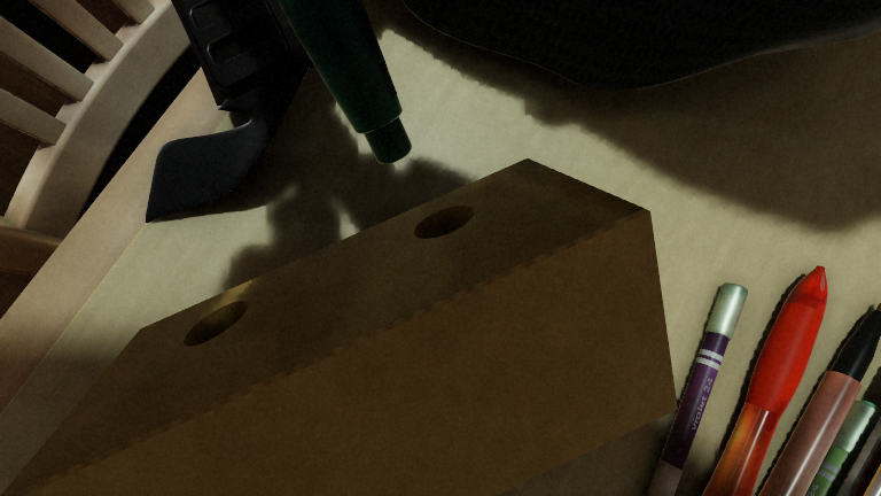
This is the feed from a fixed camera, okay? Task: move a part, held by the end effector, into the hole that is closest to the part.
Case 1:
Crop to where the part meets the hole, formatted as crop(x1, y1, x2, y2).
crop(220, 0, 590, 370)
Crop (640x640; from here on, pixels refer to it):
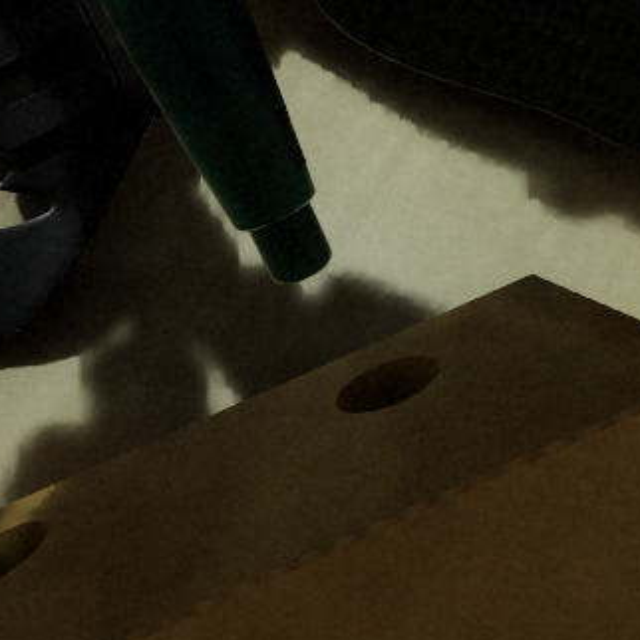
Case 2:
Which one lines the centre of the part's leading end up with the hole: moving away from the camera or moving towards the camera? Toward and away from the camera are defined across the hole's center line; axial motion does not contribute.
Towards
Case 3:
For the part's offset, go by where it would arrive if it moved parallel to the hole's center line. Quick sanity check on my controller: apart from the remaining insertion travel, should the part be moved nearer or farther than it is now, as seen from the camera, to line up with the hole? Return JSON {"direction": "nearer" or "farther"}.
{"direction": "nearer"}
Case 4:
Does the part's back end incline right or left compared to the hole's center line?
Left
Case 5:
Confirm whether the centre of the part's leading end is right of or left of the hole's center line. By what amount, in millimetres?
Left, 3.9 mm
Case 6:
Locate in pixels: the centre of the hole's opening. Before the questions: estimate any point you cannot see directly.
[387, 383]
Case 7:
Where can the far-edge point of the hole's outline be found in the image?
[378, 365]
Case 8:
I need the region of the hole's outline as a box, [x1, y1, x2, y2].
[335, 355, 439, 413]
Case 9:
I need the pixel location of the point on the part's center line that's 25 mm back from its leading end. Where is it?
[201, 58]
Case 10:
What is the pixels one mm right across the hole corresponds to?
8.3
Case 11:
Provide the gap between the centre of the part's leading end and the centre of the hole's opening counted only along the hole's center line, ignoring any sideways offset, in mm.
14.2 mm
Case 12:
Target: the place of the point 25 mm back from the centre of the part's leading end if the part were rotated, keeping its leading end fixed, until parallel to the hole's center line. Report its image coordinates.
[212, 54]
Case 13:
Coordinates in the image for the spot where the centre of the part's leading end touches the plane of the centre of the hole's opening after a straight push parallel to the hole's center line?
[349, 373]
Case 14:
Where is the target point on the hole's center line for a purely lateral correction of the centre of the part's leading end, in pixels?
[342, 273]
